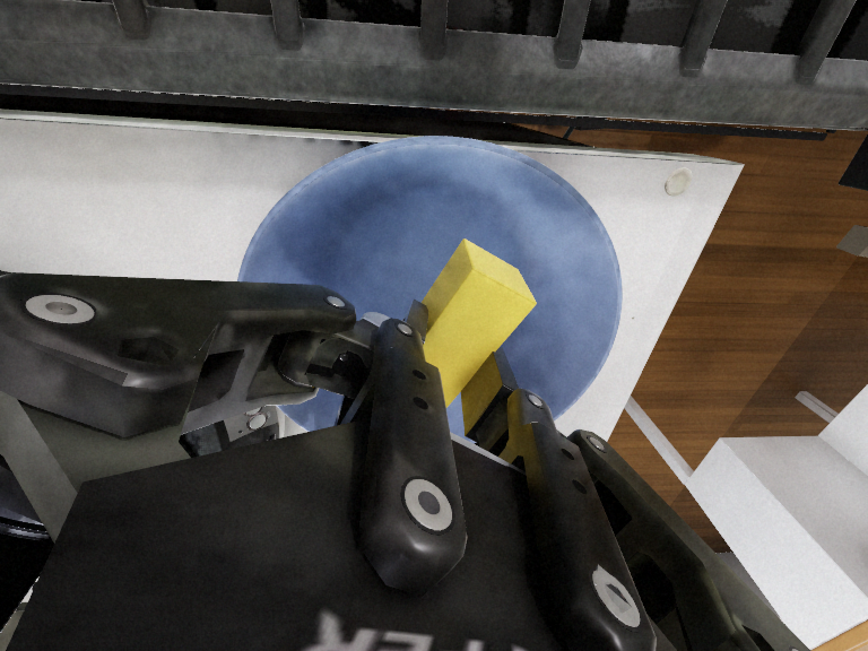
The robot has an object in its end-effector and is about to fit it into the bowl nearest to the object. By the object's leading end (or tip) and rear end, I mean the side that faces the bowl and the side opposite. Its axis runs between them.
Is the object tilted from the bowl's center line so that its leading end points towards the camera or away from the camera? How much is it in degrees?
1 degree towards

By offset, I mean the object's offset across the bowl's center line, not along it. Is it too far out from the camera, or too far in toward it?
Too far in toward the camera, 11 mm.

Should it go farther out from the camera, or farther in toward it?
Farther out from the camera, 11 mm.

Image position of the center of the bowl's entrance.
x=433, y=345

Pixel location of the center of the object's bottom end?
x=437, y=329

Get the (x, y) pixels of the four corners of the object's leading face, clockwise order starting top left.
x=463, y=237, x=518, y=269, x=417, y=398, x=369, y=379

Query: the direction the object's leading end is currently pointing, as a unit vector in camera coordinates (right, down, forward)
[-0.05, -0.57, 0.82]

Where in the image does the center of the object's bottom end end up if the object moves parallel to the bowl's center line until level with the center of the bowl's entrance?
x=436, y=325

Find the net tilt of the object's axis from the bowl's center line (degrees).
2

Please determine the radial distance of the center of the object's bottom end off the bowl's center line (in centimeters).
1.1
